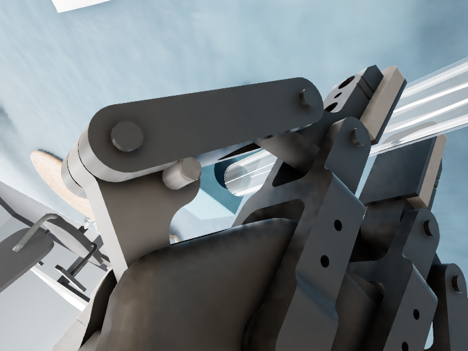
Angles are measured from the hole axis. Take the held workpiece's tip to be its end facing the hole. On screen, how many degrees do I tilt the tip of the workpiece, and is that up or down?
4°, up
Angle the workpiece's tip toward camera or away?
toward
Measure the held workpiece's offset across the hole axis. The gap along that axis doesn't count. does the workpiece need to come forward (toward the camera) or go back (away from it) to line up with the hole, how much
forward, 3.6 mm
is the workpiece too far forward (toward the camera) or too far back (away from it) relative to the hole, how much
too far back, 3.6 mm
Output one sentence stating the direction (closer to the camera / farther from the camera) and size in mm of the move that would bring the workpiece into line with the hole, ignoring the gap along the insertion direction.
Move it 3.6 mm closer to the camera.
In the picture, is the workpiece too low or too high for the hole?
It's too low in the picture.
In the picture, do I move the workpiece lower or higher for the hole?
Move it higher in the picture.
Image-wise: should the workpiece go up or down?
Up
